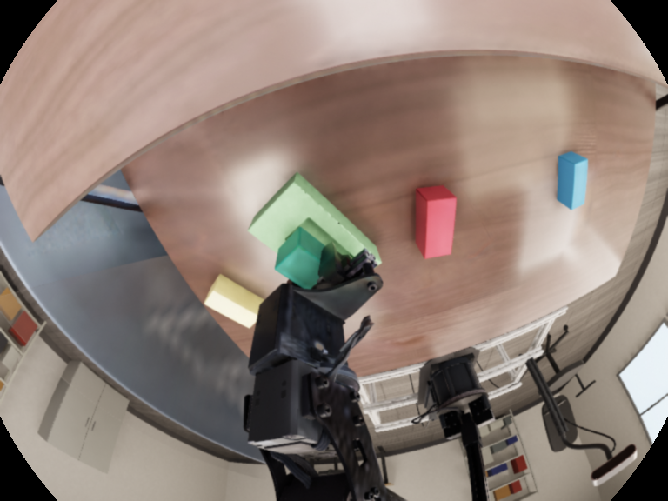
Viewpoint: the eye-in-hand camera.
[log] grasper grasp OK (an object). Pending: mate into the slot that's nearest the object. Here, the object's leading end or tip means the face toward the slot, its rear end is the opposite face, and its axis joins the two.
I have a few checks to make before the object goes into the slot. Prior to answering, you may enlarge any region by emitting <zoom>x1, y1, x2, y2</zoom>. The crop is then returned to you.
<zoom>260, 170, 420, 330</zoom>
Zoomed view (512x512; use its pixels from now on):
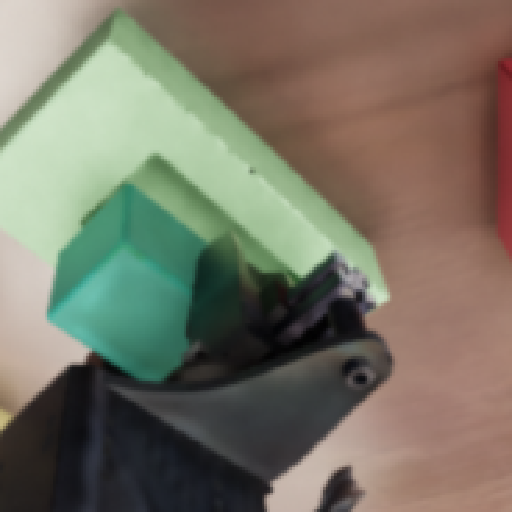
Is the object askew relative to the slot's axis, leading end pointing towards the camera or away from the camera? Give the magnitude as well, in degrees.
Away, 1°
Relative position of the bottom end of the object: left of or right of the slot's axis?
Left
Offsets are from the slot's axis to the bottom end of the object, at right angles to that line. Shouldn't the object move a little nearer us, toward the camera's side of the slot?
Yes
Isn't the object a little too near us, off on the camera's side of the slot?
No
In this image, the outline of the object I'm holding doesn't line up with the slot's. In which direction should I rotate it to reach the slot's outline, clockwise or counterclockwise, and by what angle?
Clockwise, 2°.
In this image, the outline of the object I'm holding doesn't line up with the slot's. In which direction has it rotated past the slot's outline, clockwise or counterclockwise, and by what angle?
Counterclockwise, 2°.
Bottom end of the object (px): [180, 282]
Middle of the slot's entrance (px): [199, 258]
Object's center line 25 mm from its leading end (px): [181, 341]
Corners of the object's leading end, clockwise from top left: [128, 178], [297, 309], [224, 370], [56, 253]
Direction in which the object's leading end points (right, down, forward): [-0.07, -0.55, 0.83]
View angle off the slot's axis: 34°
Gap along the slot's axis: 7.5 mm
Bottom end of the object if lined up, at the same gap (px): [199, 274]
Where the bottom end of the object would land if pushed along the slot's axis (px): [180, 266]
